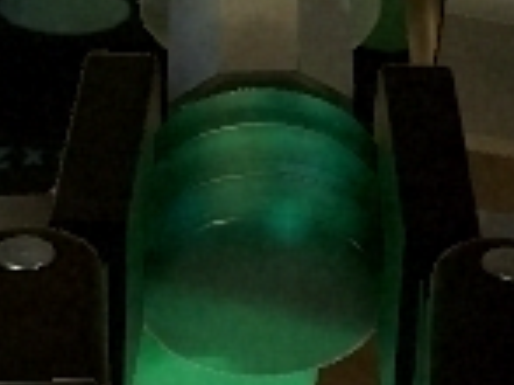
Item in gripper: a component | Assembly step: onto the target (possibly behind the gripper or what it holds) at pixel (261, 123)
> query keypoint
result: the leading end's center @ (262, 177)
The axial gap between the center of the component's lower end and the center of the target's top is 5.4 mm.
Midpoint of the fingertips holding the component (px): (264, 154)
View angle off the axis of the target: 58°
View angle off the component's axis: 46°
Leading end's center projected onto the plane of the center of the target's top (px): (262, 132)
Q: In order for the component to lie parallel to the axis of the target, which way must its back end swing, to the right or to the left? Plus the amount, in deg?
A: 0°
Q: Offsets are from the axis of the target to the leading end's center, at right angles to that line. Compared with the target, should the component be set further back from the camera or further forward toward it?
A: Further forward
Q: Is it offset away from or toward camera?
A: Away
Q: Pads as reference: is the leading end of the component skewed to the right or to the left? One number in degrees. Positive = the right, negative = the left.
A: -1
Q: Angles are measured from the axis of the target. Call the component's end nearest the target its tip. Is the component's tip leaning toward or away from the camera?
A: It's leaning away from the camera.
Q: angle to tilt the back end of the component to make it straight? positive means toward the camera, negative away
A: -14°
